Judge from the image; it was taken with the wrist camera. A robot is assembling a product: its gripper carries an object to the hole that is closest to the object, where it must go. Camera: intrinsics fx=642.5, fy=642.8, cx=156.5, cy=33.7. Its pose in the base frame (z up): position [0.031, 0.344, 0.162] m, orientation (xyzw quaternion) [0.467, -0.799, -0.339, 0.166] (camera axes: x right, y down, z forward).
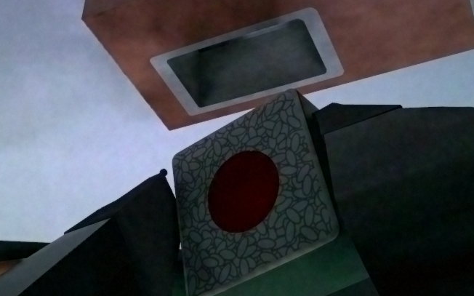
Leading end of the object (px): (251, 137)
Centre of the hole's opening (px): (246, 66)
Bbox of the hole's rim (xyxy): [164, 16, 328, 108]
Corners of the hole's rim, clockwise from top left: (164, 59), (301, 16), (328, 73), (199, 108)
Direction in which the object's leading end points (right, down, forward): [-0.12, -0.70, 0.70]
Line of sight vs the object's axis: 56°
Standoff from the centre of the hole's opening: 24.1 mm
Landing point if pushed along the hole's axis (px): (246, 66)
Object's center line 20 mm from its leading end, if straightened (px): (256, 210)
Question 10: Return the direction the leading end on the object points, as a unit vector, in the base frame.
[0.10, 0.14, -0.99]
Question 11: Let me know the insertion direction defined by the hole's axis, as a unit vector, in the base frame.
[0.00, 0.00, -1.00]
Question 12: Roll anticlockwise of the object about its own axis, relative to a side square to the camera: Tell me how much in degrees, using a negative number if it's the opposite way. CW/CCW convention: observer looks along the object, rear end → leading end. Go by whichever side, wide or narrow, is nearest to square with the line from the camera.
+25
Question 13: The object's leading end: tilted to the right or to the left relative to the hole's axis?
Left
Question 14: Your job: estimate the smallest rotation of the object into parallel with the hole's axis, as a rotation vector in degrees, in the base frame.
[-8, 5, 0]
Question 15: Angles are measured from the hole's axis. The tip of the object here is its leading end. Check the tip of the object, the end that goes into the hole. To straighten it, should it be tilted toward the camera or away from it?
Away from it
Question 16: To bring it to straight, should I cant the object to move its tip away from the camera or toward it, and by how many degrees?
Tip away from the camera, 2°
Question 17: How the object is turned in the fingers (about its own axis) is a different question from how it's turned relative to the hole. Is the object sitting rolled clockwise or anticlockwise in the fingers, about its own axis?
Anticlockwise
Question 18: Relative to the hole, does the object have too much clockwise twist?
No.
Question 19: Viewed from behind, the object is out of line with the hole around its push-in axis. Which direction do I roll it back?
Clockwise
